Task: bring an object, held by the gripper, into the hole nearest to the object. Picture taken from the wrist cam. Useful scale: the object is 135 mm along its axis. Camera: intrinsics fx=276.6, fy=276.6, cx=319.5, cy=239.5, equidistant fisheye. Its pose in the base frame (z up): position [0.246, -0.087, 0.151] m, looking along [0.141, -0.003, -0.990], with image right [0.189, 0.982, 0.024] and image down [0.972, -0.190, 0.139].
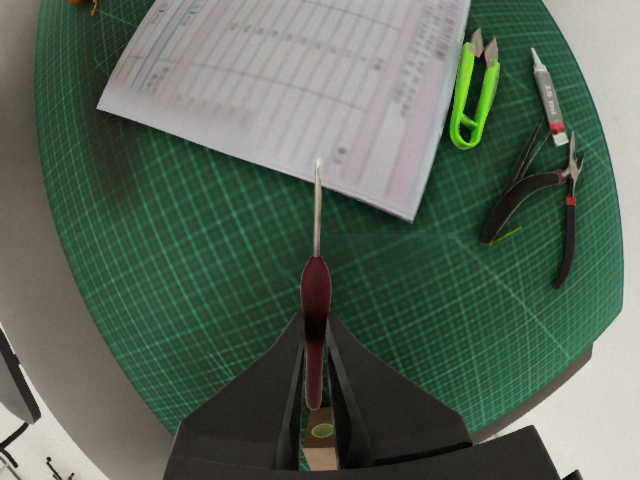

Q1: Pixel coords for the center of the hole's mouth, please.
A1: (323, 430)
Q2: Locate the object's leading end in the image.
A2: (313, 407)
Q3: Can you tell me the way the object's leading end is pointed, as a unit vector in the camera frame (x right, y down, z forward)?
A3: [-0.03, 0.91, 0.41]
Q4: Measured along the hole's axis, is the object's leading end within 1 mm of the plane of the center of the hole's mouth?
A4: no
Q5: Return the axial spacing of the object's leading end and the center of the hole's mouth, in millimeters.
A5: 17.5 mm
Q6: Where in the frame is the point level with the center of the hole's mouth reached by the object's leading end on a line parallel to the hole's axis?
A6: (319, 426)
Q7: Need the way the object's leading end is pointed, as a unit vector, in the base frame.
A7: [0.94, -0.20, -0.28]
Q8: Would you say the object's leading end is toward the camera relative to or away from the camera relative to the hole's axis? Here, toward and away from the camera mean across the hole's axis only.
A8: away
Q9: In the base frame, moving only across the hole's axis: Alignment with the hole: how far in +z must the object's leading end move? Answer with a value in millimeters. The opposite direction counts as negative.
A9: +4.1
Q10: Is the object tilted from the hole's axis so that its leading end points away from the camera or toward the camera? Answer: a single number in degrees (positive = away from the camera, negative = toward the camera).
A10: +18
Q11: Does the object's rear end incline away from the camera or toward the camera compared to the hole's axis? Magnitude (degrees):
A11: toward, 18°
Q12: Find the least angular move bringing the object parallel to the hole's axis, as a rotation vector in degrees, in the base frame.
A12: [0, -16, 12]
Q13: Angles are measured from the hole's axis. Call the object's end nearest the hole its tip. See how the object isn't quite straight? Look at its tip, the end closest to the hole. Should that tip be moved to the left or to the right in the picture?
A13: Right
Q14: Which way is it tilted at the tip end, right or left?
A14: left
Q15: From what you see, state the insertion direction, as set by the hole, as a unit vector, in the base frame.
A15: [1.00, 0.00, 0.00]
